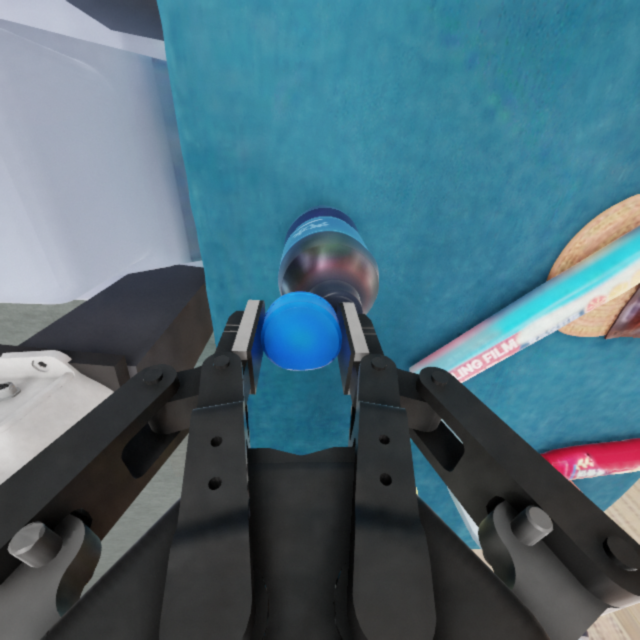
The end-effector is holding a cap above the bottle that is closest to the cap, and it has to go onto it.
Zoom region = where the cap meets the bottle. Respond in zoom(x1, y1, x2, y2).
zoom(210, 210, 410, 410)
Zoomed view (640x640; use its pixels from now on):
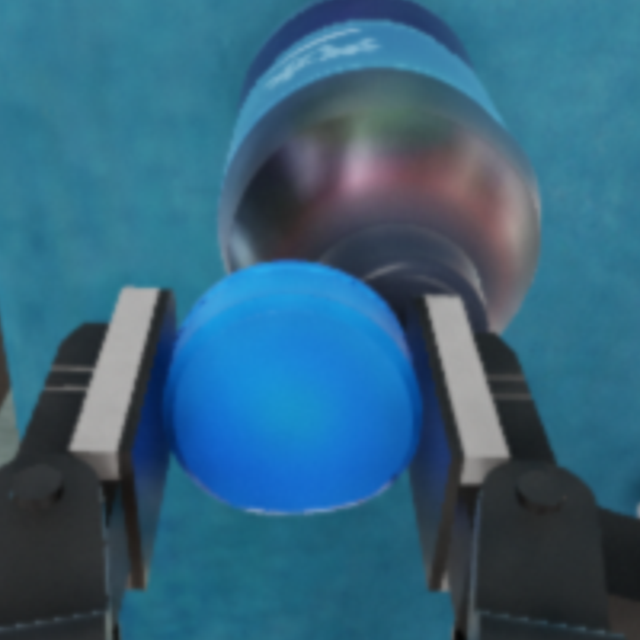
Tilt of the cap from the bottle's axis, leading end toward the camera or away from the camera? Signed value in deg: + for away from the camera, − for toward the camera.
8.0
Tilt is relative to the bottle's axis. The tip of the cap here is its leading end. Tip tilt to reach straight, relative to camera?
8.0° toward the camera.
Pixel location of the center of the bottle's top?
[400, 345]
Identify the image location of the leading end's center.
[292, 374]
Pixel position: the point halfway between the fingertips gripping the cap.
[291, 369]
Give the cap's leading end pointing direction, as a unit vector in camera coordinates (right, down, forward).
[-0.06, -0.38, 0.92]
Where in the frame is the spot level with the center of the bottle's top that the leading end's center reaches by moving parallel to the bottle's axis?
[292, 352]
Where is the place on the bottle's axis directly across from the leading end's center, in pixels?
[403, 367]
